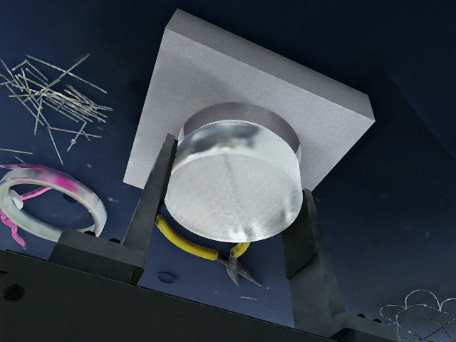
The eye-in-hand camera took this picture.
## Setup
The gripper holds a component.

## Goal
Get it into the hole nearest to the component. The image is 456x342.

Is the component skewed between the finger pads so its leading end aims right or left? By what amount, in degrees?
0°
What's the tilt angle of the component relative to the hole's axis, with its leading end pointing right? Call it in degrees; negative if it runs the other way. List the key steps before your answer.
Leading end at (234, 163)
30 mm back along its center line: (231, 204)
If it were straight, that would be at (227, 203)
The difference has a component of 3.5 px right
At about 1.97 px/mm, that's 3.5 / 1.97 = 1.8 mm
Its tail end leans asin(1.8 / 30) = 3° that way, so its leading end points left
Answer: -3
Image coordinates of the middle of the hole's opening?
(238, 154)
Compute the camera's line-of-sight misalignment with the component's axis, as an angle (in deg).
44°
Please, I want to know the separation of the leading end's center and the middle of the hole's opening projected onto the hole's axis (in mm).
8.1 mm
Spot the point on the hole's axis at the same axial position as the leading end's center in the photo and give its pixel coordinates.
(236, 163)
